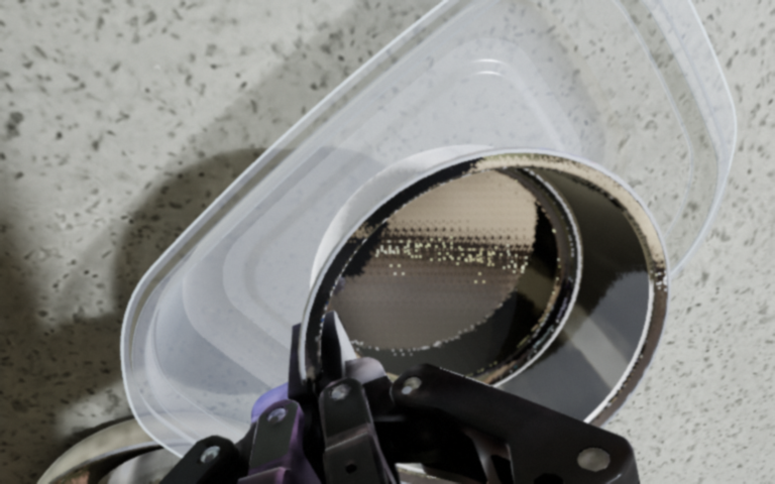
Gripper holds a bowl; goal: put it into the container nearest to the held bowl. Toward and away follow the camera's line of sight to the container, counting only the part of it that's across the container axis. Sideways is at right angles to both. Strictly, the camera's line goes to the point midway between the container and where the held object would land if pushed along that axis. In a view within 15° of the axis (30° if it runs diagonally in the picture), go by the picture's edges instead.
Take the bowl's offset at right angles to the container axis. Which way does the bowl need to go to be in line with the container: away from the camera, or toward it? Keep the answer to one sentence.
It needs to go away from the camera.

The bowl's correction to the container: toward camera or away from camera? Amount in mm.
Away from camera, 8.5 mm.

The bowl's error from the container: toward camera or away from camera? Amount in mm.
Toward camera, 8.5 mm.

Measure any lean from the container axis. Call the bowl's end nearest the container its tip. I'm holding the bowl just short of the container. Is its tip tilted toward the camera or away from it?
Away from the camera.

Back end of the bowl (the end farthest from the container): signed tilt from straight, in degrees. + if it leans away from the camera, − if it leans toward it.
-6°
